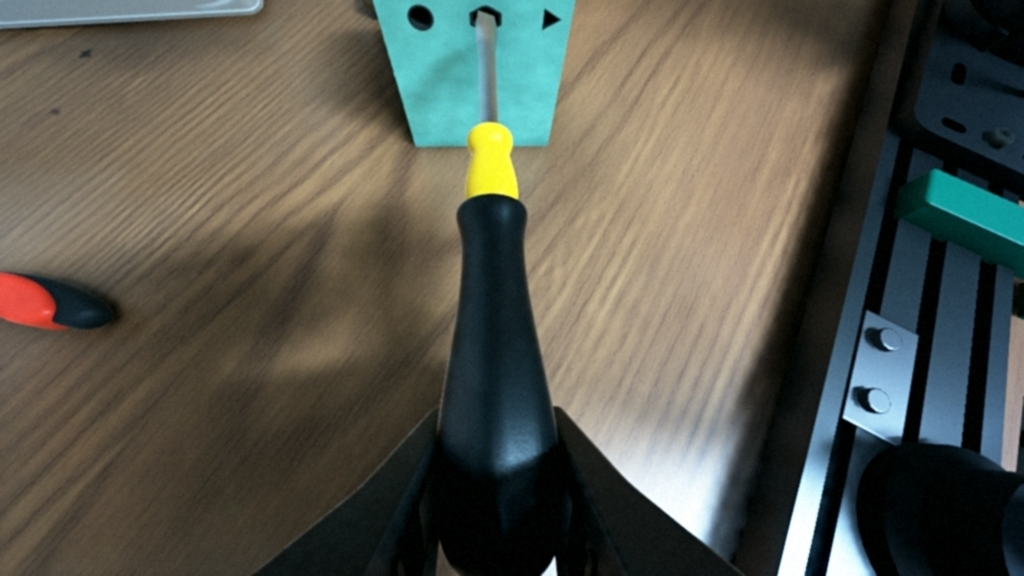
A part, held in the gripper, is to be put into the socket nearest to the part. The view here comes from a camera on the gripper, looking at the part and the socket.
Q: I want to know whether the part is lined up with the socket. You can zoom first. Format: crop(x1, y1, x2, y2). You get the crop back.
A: crop(420, 0, 530, 110)
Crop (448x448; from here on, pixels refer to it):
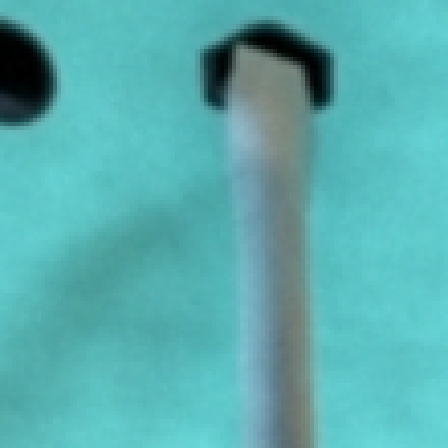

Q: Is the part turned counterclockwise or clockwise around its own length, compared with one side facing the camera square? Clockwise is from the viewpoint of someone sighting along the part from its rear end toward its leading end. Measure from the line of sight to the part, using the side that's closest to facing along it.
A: Clockwise

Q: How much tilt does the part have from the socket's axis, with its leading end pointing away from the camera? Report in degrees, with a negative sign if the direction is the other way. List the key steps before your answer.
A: If it were straight, the part would be seen about 34° from end-on
It's seen about 36° from end-on
Its rear end leans 36 - 34 = 2° away from the camera, so its leading end points toward the camera
Final answer: -2

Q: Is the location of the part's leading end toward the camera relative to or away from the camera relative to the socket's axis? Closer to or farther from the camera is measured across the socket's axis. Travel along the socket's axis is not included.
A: Toward
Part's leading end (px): (267, 59)
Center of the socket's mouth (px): (267, 77)
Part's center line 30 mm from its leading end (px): (275, 371)
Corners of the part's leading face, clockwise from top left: (235, 38), (304, 64), (299, 78), (230, 54)
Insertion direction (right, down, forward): [-0.04, -0.94, 0.33]

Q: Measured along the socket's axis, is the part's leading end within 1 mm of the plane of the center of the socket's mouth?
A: No
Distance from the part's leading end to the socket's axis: 7.1 mm
